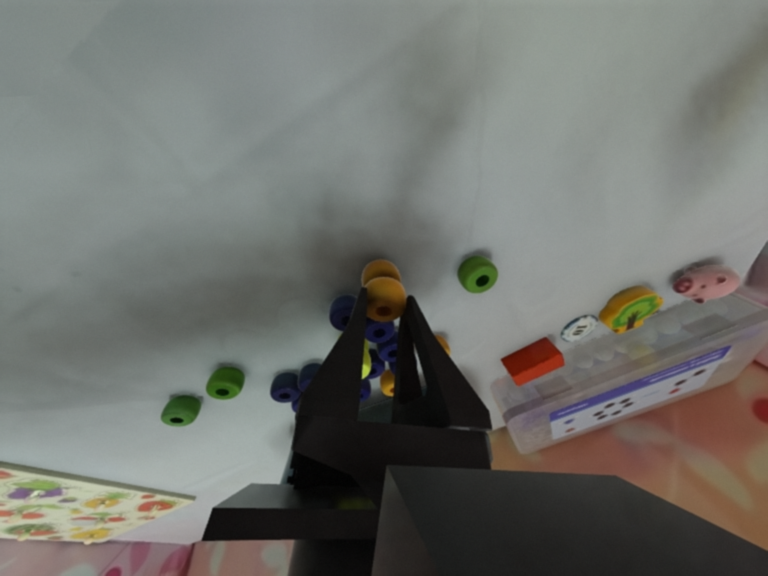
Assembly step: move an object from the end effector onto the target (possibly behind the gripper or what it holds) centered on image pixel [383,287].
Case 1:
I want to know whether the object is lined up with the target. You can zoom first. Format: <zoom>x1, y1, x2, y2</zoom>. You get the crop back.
<zoom>340, 250, 440, 350</zoom>
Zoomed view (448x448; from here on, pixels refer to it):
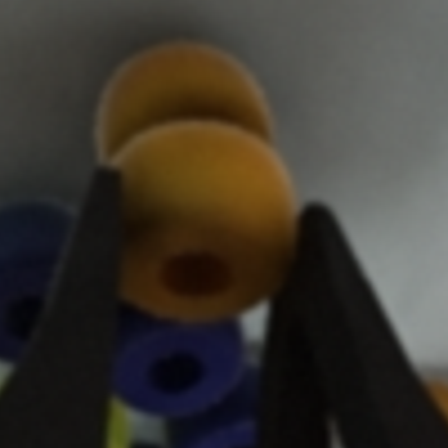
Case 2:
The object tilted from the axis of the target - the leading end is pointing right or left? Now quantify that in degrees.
right, 11.8°
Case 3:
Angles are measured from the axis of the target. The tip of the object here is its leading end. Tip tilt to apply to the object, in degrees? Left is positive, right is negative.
+11.8°
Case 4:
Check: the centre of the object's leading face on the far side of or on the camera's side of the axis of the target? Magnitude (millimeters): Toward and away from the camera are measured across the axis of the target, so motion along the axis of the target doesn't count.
camera's side, 4.4 mm
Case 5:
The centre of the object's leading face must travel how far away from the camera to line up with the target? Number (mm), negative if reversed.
4.4
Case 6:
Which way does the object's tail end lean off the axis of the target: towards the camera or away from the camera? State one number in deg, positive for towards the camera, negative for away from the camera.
-10.6
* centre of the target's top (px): [192, 166]
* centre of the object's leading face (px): [197, 174]
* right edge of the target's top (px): [270, 145]
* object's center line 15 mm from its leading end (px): [196, 255]
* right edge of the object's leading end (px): [283, 165]
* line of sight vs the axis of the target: 36.6°
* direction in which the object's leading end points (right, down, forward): [0.01, -0.75, 0.66]
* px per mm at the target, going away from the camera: 5.1
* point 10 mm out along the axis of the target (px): [203, 204]
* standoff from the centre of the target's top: 8.3 mm
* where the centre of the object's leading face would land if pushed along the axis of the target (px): [188, 143]
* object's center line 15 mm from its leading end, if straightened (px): [214, 238]
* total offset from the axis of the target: 4.5 mm
